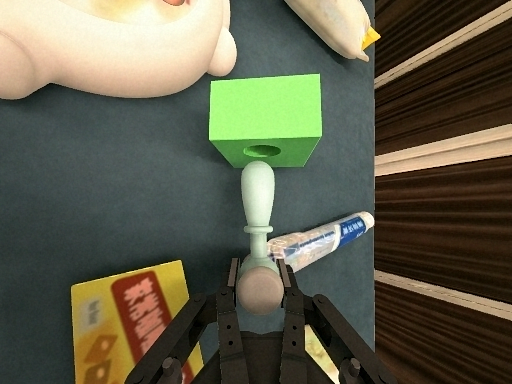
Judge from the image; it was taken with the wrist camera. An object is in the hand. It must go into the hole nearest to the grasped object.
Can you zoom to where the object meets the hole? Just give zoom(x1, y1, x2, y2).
zoom(180, 110, 370, 300)
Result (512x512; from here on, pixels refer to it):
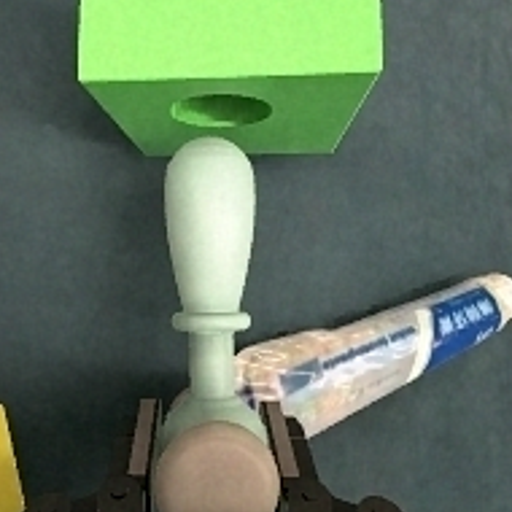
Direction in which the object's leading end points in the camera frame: [-0.01, -0.99, 0.14]

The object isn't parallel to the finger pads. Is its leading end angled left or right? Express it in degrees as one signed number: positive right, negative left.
-1.5
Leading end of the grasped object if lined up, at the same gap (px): x=220, y=118

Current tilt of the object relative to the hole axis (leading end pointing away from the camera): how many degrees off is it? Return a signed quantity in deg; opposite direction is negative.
+1.4

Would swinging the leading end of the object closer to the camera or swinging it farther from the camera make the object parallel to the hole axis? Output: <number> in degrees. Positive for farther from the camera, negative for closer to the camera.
-1.4

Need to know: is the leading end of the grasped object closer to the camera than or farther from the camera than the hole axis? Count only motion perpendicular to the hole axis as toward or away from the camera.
Farther

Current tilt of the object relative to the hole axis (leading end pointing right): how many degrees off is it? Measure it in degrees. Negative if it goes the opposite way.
-0.7
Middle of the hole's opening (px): x=221, y=112
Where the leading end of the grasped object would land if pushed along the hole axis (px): x=209, y=132
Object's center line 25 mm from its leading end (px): x=209, y=205
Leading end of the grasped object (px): x=209, y=137
